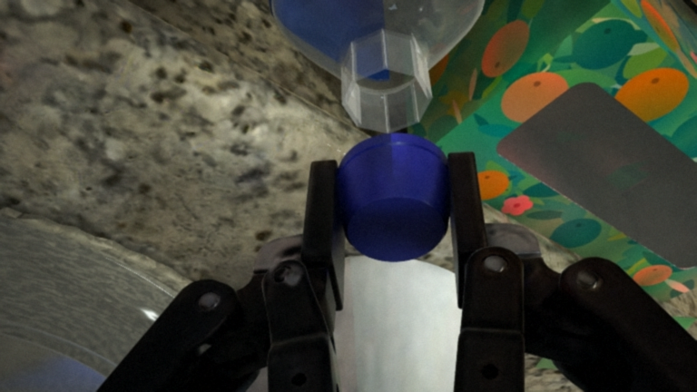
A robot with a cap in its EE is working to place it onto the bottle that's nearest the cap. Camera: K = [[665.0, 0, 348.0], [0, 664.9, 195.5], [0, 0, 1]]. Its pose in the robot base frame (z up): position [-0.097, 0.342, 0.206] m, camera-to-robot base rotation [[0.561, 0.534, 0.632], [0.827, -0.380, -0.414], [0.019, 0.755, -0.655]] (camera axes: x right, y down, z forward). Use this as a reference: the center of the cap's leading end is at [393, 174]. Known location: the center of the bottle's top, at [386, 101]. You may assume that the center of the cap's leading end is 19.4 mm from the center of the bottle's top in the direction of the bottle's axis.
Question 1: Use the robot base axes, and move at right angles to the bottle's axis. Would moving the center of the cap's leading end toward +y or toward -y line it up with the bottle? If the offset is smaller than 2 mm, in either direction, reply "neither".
+y
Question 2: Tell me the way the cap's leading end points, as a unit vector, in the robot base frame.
[0.08, -0.01, -1.00]
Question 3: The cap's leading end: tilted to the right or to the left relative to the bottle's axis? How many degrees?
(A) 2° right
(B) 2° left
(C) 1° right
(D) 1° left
A
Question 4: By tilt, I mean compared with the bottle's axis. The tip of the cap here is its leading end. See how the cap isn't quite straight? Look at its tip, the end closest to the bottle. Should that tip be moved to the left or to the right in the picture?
Left
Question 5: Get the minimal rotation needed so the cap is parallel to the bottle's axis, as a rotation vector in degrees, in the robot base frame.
[1, 4, 0]
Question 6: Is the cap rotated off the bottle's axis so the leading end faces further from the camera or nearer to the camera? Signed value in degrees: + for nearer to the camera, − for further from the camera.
-4
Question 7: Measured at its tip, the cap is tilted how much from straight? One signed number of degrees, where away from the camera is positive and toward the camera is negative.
+4°
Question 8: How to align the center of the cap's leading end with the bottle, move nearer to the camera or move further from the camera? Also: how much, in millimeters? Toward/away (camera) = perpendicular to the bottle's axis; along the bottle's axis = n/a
10.1 mm nearer
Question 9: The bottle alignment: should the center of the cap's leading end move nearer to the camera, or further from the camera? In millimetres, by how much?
10.1 mm nearer
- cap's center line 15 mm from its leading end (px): [395, 212]
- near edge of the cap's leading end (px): [389, 130]
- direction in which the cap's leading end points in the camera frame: [0.02, -0.71, 0.71]
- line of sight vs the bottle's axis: 41°
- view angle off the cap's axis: 43°
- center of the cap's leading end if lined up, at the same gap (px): [390, 148]
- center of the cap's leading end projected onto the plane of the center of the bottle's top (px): [389, 126]
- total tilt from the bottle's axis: 4°
